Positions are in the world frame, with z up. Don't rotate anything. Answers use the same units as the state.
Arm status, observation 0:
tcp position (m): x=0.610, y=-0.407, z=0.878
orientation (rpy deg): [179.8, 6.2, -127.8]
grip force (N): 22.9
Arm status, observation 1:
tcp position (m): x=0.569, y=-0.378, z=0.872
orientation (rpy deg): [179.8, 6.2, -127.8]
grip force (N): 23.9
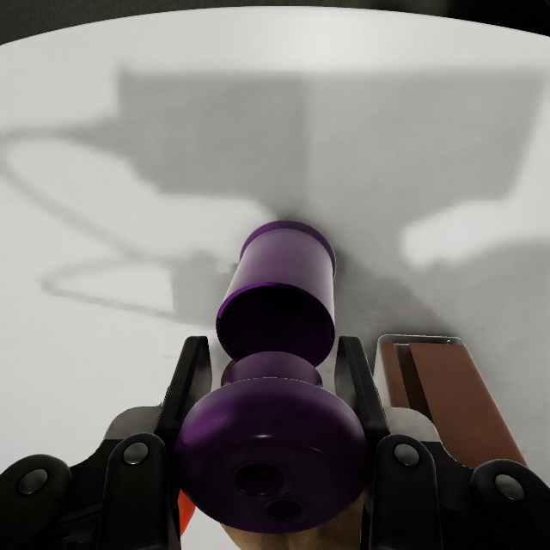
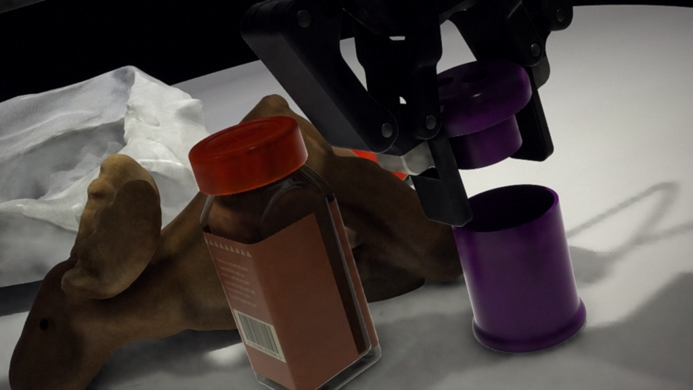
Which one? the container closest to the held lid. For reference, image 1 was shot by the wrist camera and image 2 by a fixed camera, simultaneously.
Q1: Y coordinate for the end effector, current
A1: -0.378
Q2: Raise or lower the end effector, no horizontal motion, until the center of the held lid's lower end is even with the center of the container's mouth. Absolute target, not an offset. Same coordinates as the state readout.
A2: x=0.569, y=-0.378, z=0.847
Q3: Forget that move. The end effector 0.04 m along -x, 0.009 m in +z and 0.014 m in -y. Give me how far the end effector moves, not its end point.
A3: x=-0.040, y=-0.014, z=0.009
